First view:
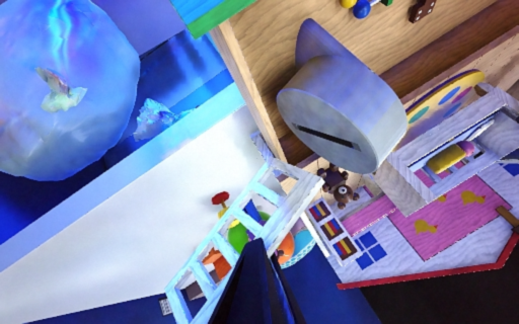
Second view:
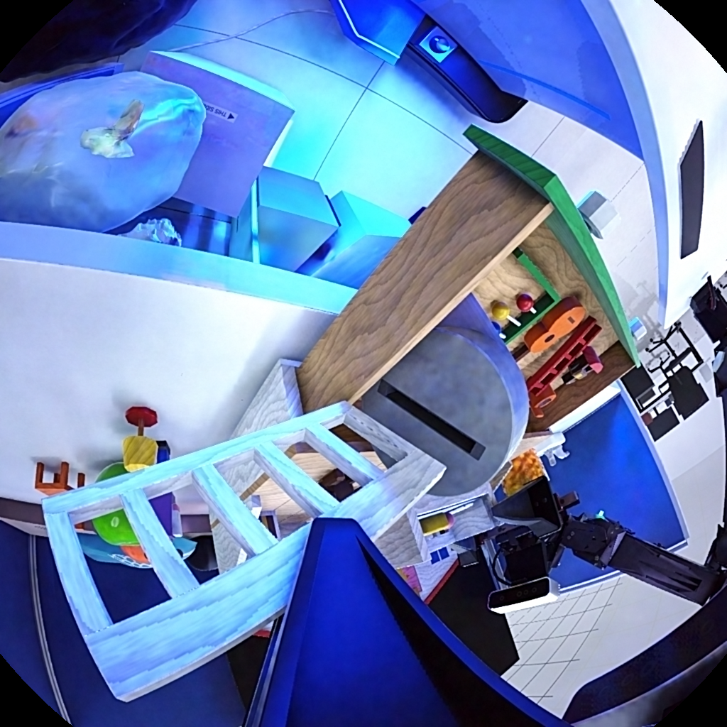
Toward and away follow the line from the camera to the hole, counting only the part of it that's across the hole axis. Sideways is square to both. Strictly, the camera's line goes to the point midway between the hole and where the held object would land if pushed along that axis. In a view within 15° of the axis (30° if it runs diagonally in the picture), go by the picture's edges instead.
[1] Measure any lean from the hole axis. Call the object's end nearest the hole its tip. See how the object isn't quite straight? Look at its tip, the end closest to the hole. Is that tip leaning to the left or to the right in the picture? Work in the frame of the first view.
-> Left
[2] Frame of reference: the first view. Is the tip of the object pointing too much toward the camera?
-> No
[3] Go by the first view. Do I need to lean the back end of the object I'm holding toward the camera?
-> No.
